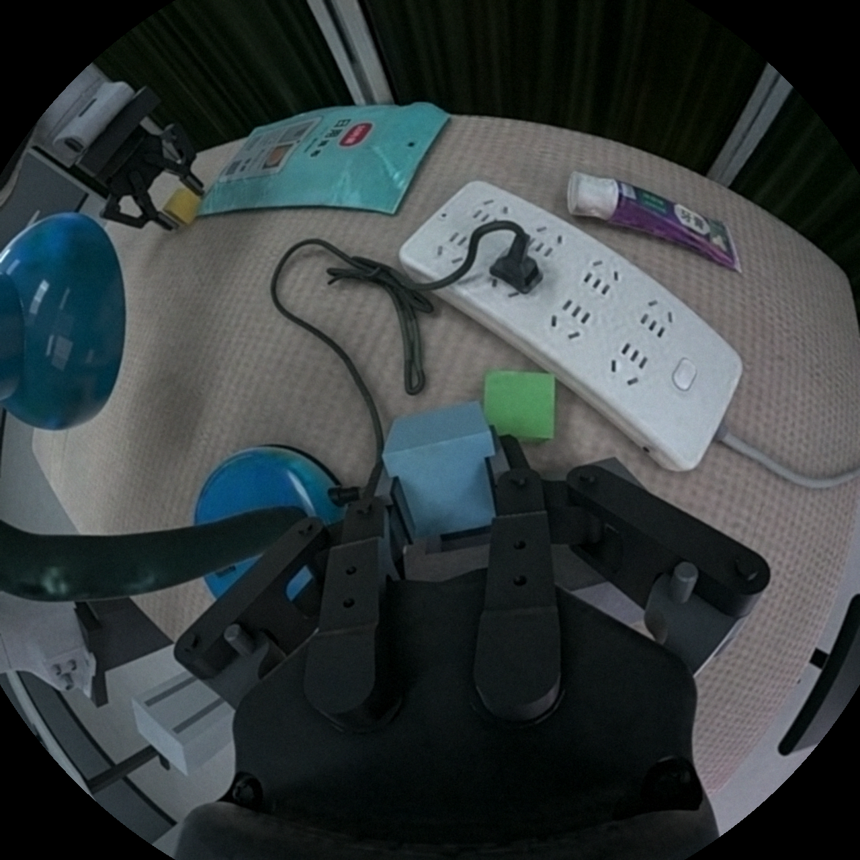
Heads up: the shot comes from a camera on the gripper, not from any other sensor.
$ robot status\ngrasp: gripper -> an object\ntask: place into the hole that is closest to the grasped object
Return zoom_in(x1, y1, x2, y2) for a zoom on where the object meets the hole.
zoom_in(260, 350, 560, 650)
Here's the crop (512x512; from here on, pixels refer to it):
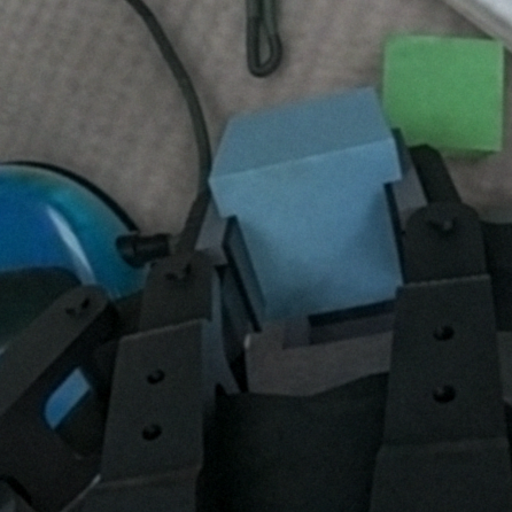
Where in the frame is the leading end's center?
(336,264)
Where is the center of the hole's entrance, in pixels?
(357,294)
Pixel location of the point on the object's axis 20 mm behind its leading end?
(318,191)
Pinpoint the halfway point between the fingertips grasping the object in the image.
(320,195)
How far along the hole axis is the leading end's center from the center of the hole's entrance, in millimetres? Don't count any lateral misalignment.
14.7 mm
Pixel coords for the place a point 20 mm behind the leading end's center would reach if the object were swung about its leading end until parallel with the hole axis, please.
(315,188)
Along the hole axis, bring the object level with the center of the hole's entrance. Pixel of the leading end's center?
(349,313)
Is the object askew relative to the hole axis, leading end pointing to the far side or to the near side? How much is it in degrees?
4 deg to the far side
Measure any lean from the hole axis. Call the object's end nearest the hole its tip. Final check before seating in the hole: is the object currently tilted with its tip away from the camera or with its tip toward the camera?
It is tilted with its tip 4° away from the camera.
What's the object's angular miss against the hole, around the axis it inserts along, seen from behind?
2 degrees counterclockwise
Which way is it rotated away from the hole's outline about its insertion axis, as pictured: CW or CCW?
CCW
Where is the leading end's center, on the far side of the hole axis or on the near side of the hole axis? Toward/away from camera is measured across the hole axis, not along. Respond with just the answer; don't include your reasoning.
near side
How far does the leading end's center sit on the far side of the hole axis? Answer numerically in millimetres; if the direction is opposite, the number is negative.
-7.6
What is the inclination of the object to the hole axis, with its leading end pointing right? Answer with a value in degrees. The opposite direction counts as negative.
-1
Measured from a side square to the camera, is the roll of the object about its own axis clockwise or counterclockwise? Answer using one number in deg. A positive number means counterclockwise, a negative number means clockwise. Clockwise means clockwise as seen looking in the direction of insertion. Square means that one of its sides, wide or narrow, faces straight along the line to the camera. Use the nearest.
-5
